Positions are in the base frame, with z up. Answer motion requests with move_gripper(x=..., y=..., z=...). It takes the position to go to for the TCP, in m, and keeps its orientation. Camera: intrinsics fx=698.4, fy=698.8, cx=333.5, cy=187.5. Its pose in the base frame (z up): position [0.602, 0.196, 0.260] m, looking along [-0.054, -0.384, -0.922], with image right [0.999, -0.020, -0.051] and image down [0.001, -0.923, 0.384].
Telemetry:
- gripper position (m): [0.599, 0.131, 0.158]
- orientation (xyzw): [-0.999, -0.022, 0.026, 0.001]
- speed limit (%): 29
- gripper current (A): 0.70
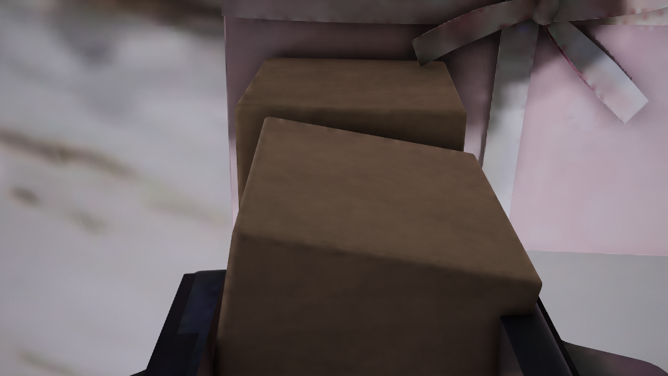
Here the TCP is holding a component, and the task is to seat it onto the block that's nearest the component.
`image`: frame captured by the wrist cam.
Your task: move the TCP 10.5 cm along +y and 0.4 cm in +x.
move_gripper(x=0.603, y=0.236, z=0.158)

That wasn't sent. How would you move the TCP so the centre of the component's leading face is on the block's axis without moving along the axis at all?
move_gripper(x=0.599, y=0.130, z=0.158)
